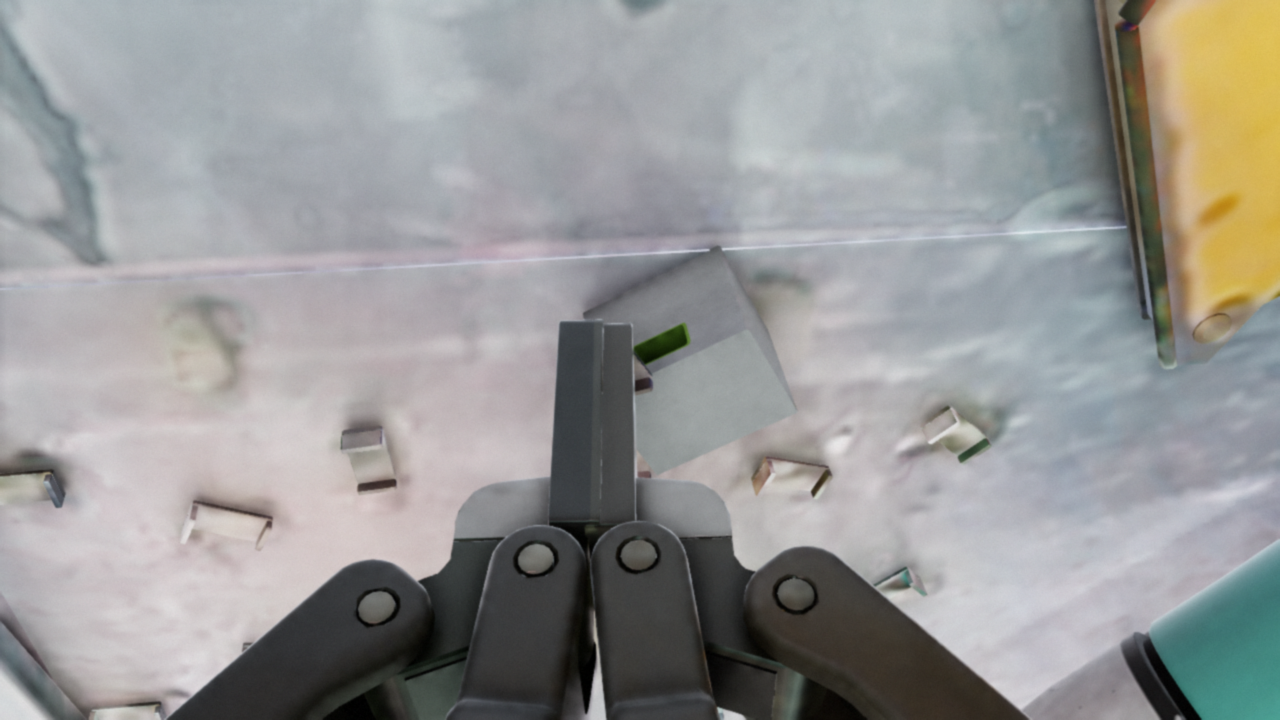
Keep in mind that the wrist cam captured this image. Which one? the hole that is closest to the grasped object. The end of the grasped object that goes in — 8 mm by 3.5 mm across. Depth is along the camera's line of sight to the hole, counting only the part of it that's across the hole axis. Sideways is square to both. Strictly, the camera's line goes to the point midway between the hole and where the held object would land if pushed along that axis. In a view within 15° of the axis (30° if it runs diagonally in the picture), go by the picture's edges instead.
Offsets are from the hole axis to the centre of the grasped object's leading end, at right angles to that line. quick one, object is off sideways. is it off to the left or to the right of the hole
to the left

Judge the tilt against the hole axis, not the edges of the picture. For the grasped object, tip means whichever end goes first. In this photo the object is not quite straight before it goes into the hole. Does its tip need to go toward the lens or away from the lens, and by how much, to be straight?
Toward the lens, 8°

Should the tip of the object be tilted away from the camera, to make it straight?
No

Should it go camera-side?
No.

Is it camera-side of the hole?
Yes.

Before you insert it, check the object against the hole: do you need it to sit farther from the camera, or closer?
Farther

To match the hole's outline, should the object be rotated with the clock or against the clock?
against

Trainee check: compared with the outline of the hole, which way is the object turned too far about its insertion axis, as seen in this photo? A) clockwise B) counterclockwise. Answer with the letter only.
A
